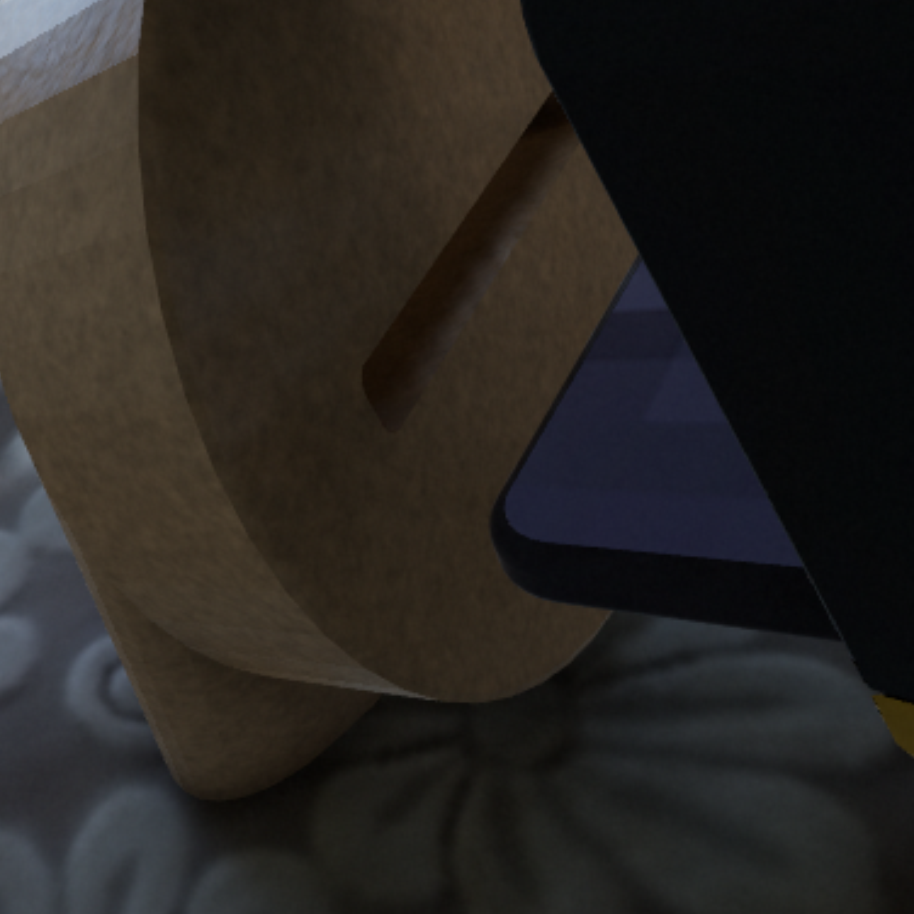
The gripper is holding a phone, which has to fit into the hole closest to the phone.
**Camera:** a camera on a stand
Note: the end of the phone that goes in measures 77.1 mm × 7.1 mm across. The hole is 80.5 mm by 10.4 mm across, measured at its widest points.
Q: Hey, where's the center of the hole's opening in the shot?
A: (495, 223)

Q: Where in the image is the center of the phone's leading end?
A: (605, 329)

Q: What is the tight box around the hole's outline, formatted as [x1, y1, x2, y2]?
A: [365, 59, 595, 433]

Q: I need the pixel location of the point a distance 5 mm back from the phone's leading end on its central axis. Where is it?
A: (651, 326)

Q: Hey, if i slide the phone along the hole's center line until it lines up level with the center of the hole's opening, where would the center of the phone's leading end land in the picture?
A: (423, 354)

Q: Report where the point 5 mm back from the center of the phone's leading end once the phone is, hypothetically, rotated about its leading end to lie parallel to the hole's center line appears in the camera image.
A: (650, 322)

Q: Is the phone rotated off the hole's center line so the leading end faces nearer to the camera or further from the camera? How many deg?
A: 2 degrees nearer

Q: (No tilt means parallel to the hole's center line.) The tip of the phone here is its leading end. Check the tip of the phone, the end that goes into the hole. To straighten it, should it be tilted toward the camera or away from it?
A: Away from it

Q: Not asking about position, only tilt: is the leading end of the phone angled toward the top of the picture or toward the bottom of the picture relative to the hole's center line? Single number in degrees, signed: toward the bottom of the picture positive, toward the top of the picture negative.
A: -6

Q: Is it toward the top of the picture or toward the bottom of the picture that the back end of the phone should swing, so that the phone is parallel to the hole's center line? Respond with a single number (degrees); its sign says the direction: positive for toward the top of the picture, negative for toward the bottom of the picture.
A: 6

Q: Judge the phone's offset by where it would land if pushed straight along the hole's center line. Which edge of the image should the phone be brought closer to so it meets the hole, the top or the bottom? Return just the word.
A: top

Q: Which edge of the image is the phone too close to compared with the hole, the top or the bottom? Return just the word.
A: bottom

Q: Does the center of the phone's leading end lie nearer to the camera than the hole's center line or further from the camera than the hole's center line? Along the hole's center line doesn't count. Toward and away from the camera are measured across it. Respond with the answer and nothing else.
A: Nearer

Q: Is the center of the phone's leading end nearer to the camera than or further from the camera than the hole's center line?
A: Nearer

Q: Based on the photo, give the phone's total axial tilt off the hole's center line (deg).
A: 6

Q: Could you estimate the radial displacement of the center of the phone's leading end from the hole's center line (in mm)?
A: 27
